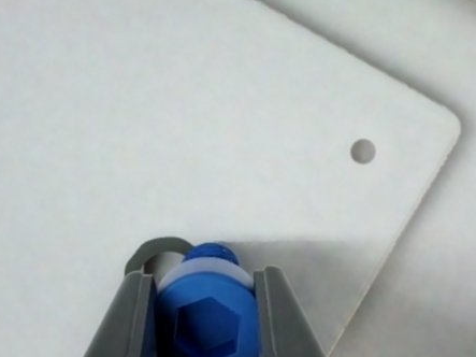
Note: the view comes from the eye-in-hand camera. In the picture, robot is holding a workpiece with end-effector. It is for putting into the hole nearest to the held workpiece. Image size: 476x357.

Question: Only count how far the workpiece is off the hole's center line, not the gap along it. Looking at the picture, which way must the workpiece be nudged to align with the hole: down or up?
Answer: Down
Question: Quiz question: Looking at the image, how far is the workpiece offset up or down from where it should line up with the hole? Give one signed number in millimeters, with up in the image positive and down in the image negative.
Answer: +1.9 mm
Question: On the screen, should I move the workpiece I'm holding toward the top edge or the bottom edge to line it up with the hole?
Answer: bottom
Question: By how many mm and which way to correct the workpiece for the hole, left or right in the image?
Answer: 5.6 mm left
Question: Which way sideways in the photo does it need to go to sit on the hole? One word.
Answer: left
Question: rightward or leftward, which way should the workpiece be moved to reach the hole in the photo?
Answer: leftward
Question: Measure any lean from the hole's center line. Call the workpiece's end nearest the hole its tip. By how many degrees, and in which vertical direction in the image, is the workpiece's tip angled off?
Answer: 2° up
